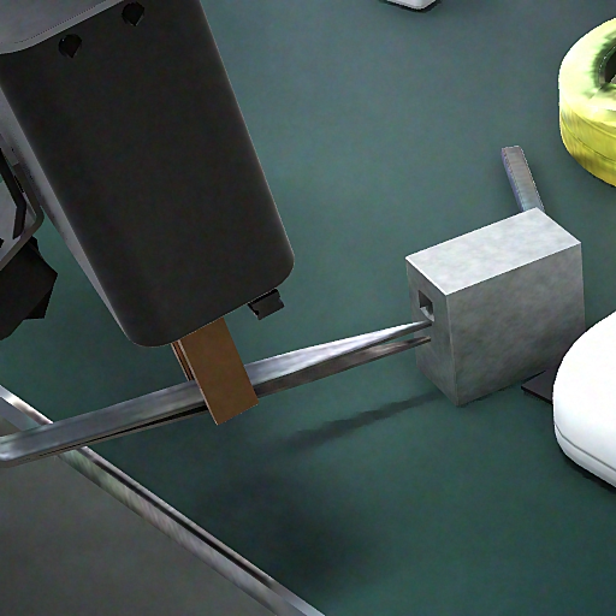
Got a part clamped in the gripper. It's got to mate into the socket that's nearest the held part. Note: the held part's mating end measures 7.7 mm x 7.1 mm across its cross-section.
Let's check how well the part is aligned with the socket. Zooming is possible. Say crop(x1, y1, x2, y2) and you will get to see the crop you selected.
crop(340, 260, 470, 390)
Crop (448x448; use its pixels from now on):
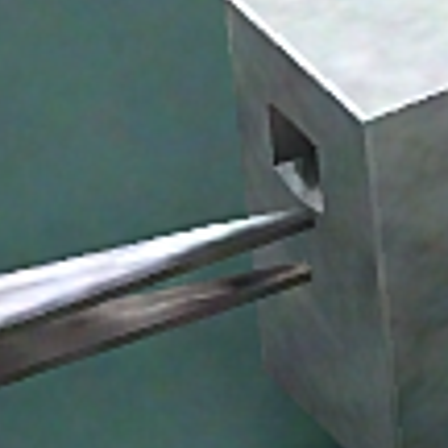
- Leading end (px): (309, 243)
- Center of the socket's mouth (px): (295, 159)
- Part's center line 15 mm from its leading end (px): (147, 290)
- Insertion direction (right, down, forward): [0.89, -0.34, 0.31]
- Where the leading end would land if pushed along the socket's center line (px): (334, 234)

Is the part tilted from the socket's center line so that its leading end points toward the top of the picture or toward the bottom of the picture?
Down

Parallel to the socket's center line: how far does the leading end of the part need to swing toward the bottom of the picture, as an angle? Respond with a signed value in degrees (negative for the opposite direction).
-5

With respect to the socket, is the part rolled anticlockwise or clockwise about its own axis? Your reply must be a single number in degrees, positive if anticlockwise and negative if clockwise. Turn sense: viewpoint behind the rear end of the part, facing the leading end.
-6
